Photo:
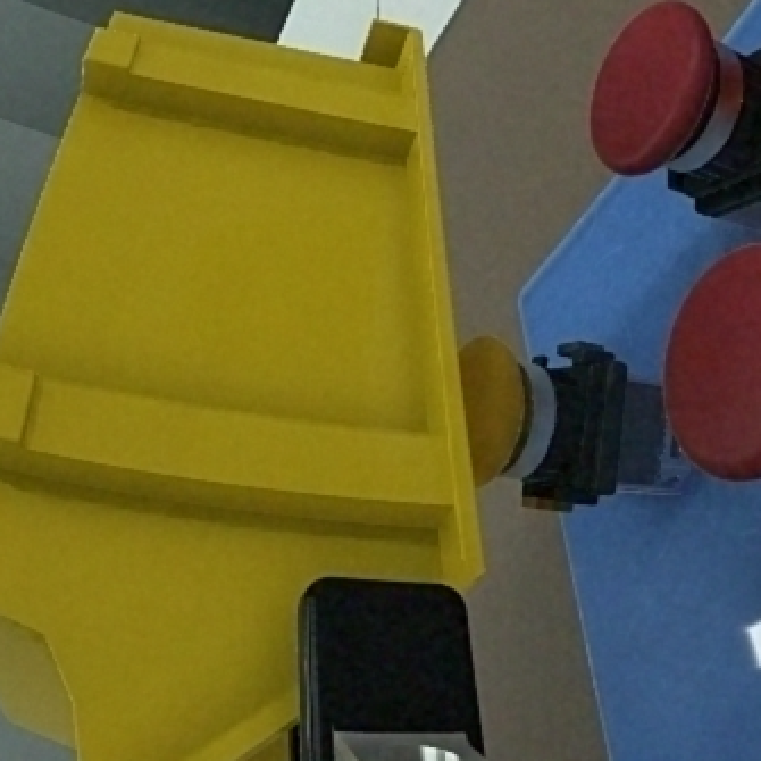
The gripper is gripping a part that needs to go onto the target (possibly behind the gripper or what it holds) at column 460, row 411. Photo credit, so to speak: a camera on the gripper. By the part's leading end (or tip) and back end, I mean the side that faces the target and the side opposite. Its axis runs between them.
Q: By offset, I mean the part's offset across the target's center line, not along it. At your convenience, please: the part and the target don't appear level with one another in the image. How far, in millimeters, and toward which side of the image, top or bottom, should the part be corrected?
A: Toward the bottom, 2.0 mm
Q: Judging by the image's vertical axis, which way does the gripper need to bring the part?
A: Down
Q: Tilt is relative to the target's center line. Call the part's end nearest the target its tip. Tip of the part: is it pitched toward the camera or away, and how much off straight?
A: Toward, 8°
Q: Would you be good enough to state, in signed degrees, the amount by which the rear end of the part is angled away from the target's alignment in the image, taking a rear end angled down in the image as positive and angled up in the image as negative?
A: +4°
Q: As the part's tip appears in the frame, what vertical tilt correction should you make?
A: Tip tilted down
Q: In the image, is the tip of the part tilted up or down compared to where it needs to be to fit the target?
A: up
